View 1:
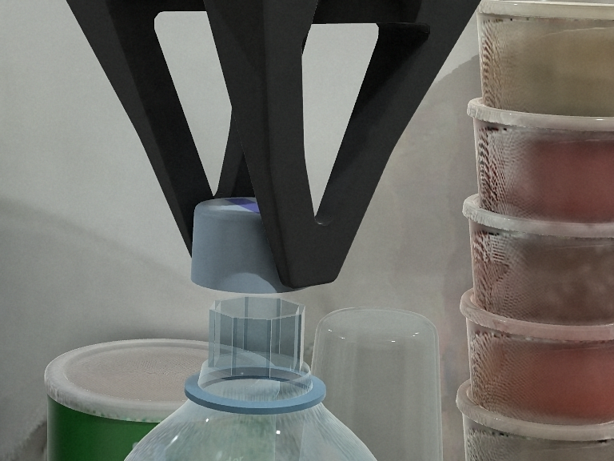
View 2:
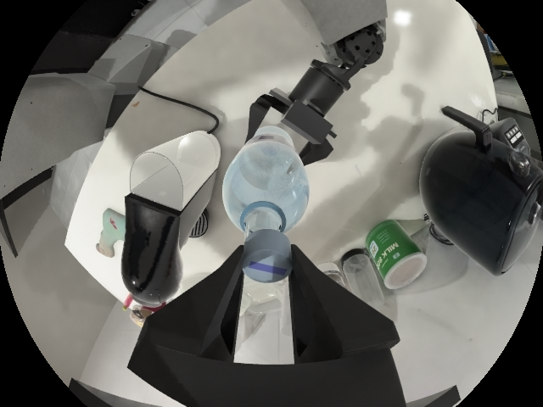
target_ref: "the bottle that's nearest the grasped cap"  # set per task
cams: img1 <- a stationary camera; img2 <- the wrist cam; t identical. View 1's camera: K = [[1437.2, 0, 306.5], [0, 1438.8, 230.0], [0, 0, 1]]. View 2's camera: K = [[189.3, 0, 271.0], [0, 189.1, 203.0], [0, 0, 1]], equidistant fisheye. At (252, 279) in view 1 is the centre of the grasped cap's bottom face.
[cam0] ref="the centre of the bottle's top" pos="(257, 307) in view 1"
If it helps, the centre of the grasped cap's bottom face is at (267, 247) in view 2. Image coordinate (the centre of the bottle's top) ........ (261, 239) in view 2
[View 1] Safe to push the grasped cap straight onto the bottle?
Not yet. Shift the grasped cap 1 mm to the right and 4 mm toward the viewer. Then push it straight on.
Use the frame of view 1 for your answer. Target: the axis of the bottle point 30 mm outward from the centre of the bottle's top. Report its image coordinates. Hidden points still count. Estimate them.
(261, 178)
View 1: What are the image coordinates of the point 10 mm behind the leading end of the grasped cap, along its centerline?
(253, 237)
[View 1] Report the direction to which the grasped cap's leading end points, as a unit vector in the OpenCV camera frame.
[-0.04, 0.98, 0.18]
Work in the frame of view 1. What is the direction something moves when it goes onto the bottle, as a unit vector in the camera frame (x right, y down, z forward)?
[-0.03, 0.98, 0.20]
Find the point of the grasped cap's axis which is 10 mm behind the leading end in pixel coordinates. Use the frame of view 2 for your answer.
(267, 259)
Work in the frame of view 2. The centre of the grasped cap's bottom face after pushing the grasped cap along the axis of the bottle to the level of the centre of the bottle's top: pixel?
(267, 241)
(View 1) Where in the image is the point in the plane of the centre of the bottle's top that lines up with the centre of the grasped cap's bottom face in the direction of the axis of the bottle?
(251, 302)
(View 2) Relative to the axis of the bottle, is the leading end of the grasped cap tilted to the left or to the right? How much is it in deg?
left, 1°
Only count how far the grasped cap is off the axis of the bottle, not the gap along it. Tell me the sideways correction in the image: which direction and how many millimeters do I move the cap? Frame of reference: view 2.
Left, 4 mm
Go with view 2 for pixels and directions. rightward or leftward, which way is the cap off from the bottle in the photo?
rightward
